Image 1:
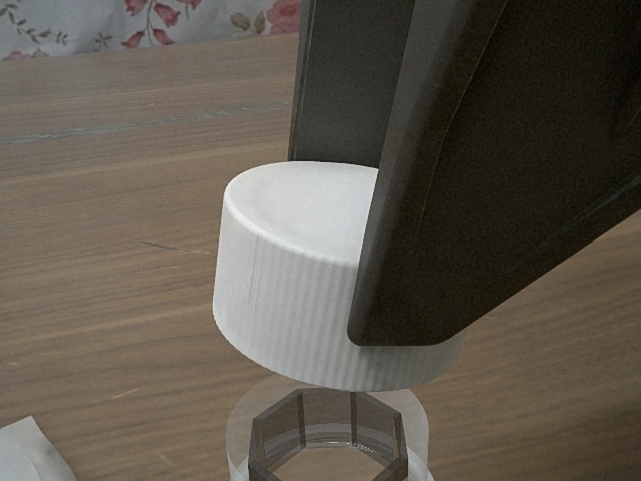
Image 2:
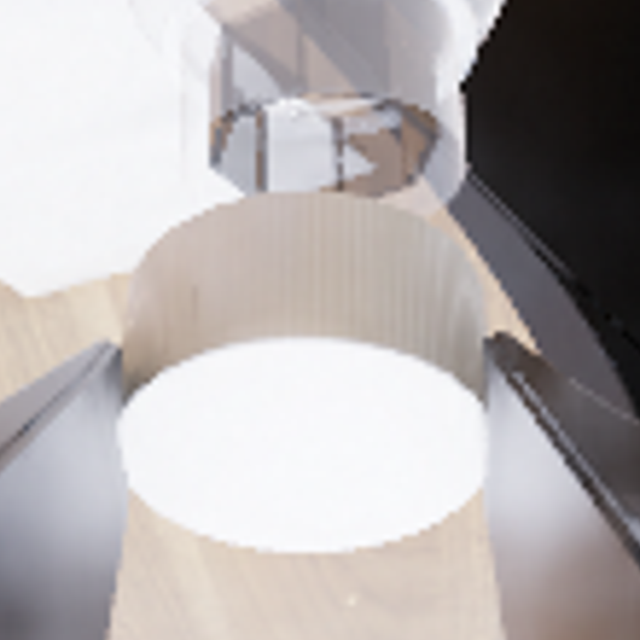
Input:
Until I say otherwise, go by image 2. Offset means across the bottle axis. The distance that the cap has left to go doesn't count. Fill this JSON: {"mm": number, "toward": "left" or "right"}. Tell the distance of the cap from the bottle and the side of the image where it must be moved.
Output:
{"mm": 2, "toward": "right"}

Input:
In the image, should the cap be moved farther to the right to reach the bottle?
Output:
Yes

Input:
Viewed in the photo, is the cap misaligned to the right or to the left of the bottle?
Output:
Left

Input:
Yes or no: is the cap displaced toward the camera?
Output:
Yes

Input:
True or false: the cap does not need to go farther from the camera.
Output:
False

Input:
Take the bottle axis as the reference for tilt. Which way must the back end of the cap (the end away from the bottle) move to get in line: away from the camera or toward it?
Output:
Away from the camera
